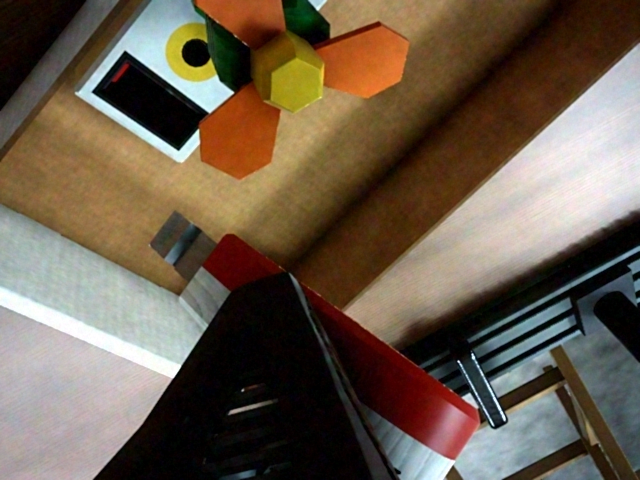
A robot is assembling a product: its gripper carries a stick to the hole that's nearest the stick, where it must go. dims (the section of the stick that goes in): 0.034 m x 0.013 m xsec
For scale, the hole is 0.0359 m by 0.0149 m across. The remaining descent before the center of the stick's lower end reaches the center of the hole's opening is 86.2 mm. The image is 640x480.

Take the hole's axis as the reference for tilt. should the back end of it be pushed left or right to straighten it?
left
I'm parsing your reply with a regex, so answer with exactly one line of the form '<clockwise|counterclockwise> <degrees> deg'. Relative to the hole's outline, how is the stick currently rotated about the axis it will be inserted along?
clockwise 4 deg
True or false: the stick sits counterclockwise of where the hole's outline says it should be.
False.
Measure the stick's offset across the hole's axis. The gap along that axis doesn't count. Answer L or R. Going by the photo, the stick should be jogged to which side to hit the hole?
L
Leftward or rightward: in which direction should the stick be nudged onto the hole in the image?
Leftward
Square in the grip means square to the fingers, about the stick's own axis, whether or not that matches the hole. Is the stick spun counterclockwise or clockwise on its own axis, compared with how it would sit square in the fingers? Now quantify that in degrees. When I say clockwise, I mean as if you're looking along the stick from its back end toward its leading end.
12° counterclockwise
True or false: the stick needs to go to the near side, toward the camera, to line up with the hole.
True
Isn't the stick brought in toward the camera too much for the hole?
No
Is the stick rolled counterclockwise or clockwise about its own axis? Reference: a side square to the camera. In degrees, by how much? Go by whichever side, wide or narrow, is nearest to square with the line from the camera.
6° counterclockwise
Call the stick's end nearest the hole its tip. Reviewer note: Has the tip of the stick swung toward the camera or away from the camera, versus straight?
The tip has swung 10° away from the camera.
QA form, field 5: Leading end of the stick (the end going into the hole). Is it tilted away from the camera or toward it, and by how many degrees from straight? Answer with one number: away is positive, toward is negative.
10°
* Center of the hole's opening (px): (153, 103)
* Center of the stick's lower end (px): (199, 251)
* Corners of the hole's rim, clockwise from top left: (126, 57), (204, 115), (177, 145), (98, 91)
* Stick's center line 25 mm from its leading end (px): (236, 282)
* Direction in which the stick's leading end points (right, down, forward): [-0.57, -0.34, 0.75]
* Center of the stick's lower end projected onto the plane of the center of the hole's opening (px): (174, 131)
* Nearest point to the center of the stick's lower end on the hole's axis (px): (172, 219)
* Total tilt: 22°
